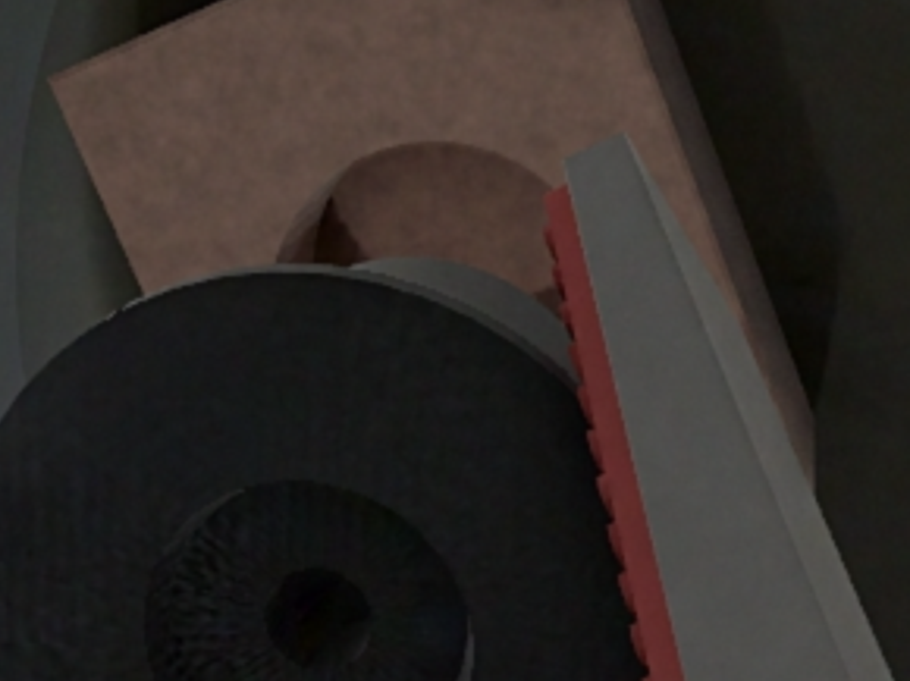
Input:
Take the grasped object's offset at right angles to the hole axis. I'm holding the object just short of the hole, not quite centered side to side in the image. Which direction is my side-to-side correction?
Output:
Leftward.
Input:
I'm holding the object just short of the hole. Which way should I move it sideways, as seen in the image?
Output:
Left.
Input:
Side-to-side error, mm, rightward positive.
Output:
9.9 mm
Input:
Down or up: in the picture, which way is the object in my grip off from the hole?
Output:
up
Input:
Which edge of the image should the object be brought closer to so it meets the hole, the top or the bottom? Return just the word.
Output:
bottom
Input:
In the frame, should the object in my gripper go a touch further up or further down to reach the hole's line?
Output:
down
